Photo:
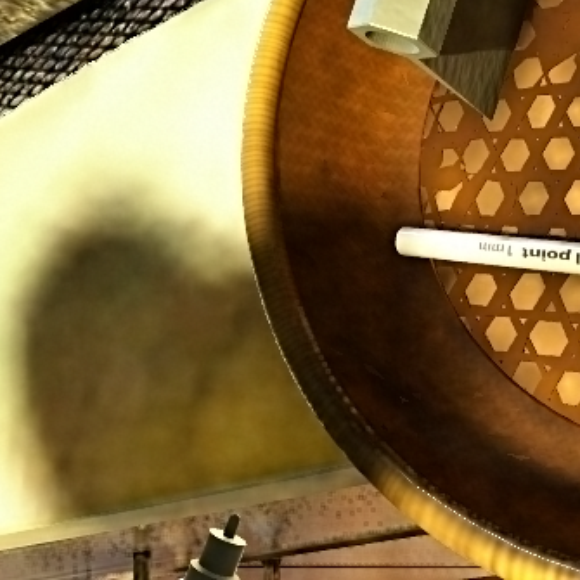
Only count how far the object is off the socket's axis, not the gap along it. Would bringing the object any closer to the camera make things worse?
Yes
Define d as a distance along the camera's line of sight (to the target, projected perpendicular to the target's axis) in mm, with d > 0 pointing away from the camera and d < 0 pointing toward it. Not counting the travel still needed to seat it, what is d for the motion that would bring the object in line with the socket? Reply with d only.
4
